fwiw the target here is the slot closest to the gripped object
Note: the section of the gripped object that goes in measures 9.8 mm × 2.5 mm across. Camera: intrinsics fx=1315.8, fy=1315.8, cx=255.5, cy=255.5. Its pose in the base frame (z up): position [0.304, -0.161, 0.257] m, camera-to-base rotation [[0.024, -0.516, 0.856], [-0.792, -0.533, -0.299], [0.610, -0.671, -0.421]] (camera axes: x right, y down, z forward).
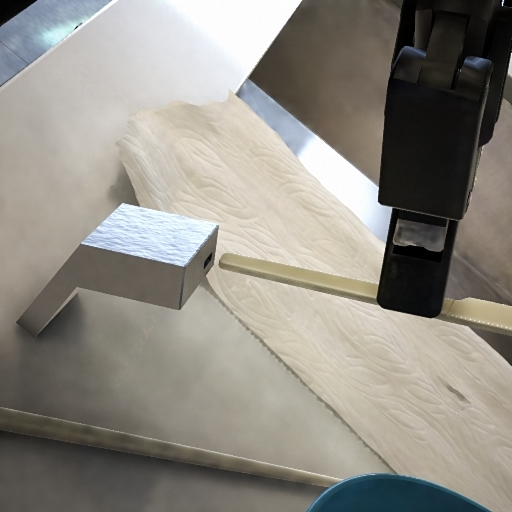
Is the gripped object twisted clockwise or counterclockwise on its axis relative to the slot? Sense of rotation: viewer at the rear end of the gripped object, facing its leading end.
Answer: Counterclockwise
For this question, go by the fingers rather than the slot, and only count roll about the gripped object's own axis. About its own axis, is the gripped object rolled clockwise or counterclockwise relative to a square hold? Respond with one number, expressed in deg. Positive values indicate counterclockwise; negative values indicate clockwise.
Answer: +10.7
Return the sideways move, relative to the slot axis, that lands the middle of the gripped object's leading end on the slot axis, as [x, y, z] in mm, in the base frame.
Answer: [-3.4, 1.0, 0.1]
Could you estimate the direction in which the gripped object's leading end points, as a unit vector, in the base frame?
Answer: [0.23, 0.82, -0.52]
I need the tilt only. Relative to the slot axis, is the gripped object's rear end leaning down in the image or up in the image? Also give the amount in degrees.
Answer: Down, 0.1°
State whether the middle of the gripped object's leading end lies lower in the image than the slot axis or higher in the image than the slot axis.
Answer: Higher
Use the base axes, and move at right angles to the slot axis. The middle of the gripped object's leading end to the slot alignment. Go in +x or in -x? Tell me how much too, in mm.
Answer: -x, 3.4 mm
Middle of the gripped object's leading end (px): [220, 259]
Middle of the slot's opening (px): [207, 260]
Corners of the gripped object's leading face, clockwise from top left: [223, 250], [223, 256], [216, 268], [217, 262]
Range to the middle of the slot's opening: 46.4 cm
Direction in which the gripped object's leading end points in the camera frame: [-0.96, -0.21, 0.17]
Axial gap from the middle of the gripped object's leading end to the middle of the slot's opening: 3.6 mm
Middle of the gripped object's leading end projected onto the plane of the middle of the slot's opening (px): [210, 257]
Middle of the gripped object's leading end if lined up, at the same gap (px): [217, 262]
